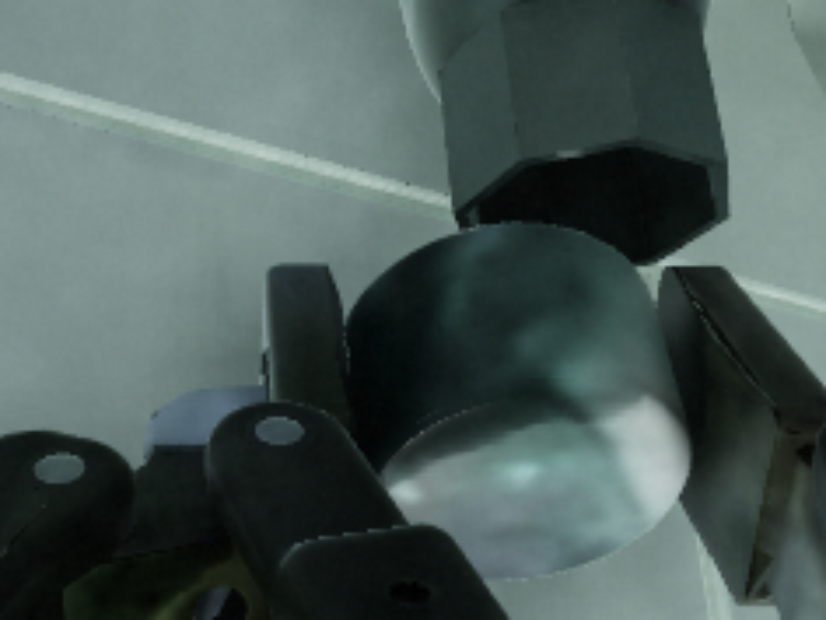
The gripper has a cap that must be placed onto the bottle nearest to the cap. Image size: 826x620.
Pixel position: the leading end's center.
(492, 329)
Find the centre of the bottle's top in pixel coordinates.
(594, 216)
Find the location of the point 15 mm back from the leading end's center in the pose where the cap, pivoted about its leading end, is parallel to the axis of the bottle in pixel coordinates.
(506, 450)
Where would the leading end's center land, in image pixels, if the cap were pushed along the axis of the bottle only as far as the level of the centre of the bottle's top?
(484, 259)
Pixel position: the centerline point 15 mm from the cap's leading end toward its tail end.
(511, 431)
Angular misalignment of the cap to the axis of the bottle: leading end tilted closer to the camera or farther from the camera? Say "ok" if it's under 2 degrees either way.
Farther
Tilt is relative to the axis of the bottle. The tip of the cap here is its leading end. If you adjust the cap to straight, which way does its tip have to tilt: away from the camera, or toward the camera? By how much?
Toward the camera, 16 degrees
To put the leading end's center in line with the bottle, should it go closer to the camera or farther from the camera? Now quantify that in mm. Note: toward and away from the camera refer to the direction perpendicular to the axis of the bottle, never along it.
6.8 mm closer
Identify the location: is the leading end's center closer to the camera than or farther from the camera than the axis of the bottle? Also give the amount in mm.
6.8 mm farther
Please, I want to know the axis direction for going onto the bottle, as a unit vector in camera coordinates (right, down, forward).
[-0.02, -0.91, 0.42]
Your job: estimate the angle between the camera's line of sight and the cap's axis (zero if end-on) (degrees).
49
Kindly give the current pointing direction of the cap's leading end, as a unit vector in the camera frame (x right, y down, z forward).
[-0.01, -0.75, 0.66]
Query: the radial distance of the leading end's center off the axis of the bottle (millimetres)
14.5
